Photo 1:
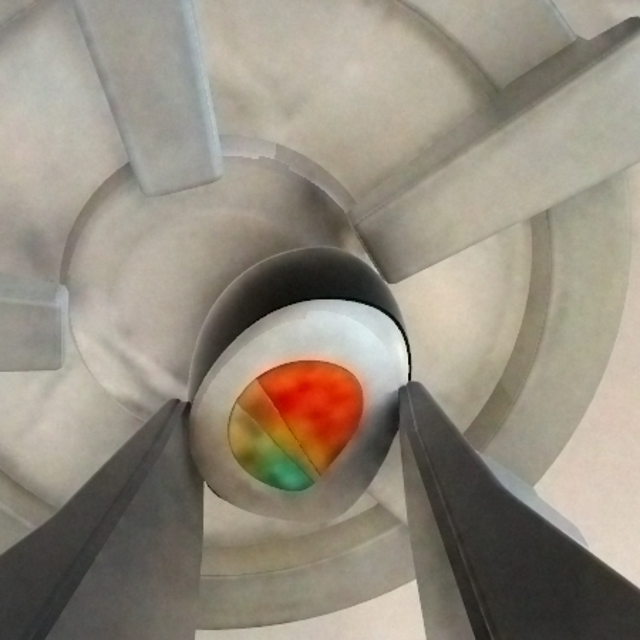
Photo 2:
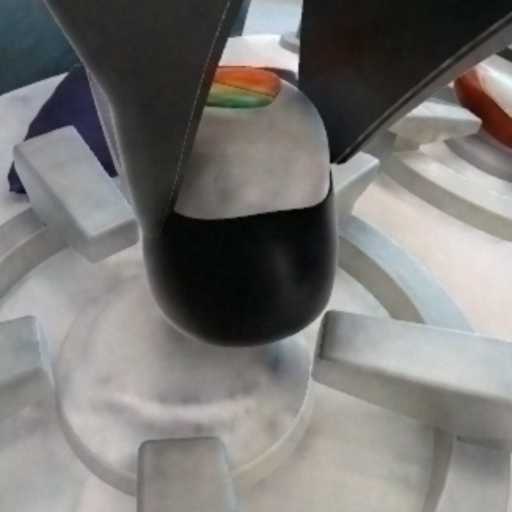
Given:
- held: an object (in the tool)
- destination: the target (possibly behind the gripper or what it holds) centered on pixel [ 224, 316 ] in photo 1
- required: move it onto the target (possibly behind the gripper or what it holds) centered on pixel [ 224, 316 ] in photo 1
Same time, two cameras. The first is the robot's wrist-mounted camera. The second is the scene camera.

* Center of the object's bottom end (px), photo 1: (296, 357)
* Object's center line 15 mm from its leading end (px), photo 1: (303, 397)
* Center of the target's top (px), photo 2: (180, 340)
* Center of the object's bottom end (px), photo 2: (237, 271)
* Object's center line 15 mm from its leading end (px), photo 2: (241, 188)
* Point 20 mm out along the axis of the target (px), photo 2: (178, 249)
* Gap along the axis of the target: 13.2 mm
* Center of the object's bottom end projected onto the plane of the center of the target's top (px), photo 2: (232, 326)
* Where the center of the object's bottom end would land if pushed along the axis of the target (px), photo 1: (288, 321)
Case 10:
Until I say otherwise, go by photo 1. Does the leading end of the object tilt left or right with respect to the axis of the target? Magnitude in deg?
1° right
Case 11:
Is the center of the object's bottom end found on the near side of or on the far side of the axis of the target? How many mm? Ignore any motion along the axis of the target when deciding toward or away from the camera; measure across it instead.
2.4 mm to the far side
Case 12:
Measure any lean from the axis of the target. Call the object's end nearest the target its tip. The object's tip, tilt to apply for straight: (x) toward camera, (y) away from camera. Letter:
x
